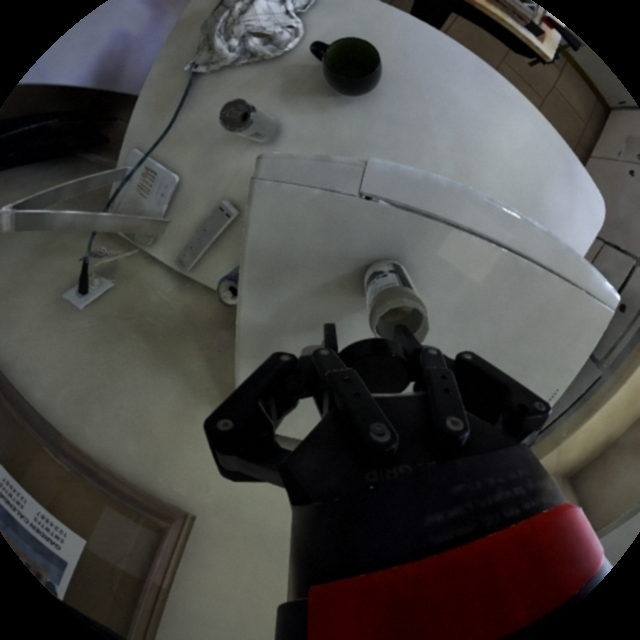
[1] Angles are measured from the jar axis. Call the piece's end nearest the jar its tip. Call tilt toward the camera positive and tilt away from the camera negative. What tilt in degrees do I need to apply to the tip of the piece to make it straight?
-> -10°
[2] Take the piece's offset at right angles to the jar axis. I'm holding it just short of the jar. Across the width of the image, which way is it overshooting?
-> To the left.
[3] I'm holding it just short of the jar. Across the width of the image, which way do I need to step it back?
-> To the right.
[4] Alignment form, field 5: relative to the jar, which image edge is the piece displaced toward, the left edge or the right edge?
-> Left edge
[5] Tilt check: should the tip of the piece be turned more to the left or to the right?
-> right
